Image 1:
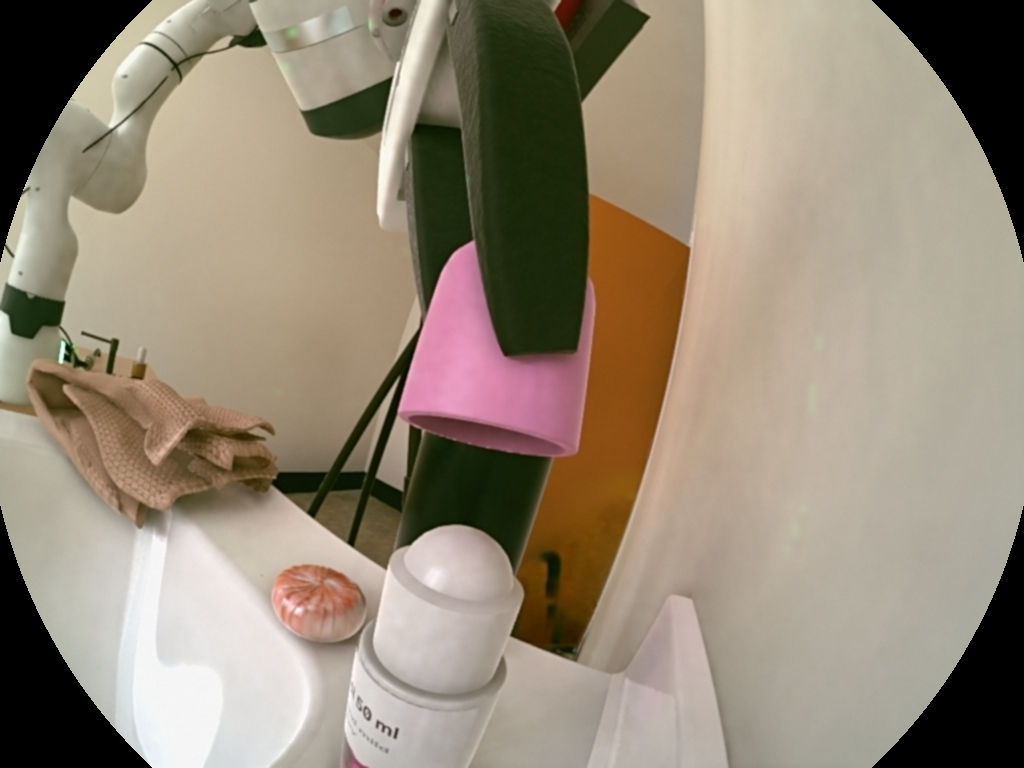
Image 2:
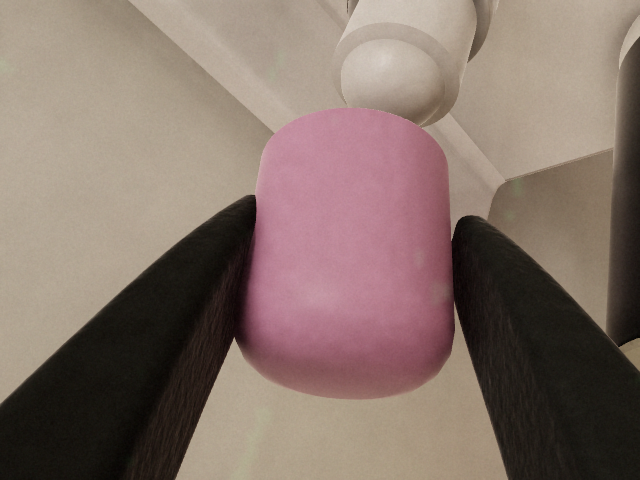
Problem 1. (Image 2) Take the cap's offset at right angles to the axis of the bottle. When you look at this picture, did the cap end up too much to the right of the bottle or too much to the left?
left
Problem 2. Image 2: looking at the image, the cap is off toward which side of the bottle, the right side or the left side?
the left side
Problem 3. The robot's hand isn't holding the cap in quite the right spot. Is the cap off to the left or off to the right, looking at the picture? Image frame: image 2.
It's off to the left.
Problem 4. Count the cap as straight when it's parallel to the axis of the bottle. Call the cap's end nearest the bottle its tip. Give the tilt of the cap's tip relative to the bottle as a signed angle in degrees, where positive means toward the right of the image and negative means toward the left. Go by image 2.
-13.2°
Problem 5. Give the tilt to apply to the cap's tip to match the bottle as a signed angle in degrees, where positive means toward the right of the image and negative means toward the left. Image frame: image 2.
+13.2°
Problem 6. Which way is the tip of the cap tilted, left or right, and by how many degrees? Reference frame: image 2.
Left, 13.2 degrees
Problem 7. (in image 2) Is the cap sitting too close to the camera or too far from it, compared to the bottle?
Too close
